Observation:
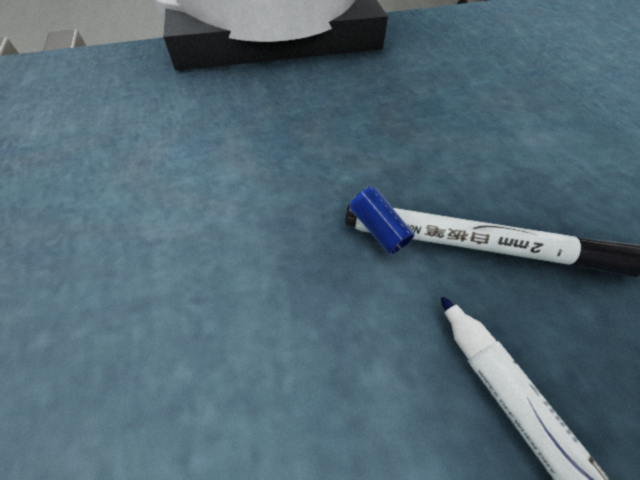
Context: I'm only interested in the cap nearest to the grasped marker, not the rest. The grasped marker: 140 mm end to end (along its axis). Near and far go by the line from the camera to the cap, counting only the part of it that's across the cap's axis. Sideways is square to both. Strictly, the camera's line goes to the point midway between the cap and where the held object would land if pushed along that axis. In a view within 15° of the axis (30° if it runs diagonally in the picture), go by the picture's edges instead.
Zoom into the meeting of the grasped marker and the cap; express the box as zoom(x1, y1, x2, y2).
zoom(350, 210, 510, 370)
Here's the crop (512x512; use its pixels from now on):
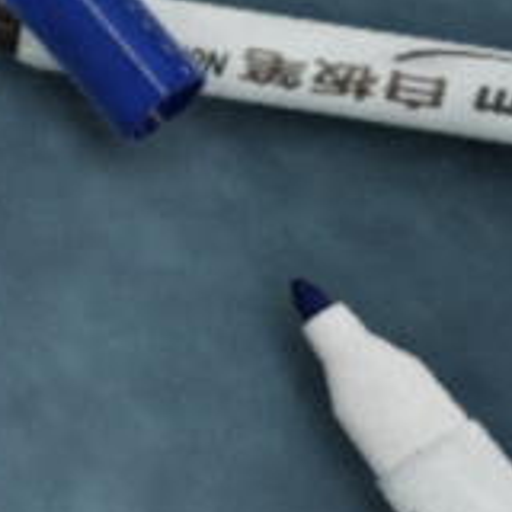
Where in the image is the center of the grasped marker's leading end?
(294, 280)
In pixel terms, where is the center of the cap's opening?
(166, 110)
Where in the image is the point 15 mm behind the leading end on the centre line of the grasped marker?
(366, 375)
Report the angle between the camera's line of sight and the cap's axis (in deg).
78°
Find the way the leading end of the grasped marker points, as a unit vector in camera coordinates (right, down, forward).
[-0.44, -0.74, 0.51]
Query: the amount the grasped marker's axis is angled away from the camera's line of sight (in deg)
78°
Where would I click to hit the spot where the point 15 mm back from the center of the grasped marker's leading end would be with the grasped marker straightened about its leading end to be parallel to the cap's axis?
(372, 372)
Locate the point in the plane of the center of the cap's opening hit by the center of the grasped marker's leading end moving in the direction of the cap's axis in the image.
(159, 121)
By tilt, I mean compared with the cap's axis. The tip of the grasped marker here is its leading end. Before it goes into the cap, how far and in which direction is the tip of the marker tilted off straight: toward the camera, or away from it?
10° away from the camera
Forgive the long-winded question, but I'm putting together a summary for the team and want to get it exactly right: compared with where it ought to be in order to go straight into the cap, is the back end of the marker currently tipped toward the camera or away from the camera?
Toward
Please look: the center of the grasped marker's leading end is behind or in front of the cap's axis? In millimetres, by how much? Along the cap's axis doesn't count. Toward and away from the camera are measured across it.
behind, 2.6 mm
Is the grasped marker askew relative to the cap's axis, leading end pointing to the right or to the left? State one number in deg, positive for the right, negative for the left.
3
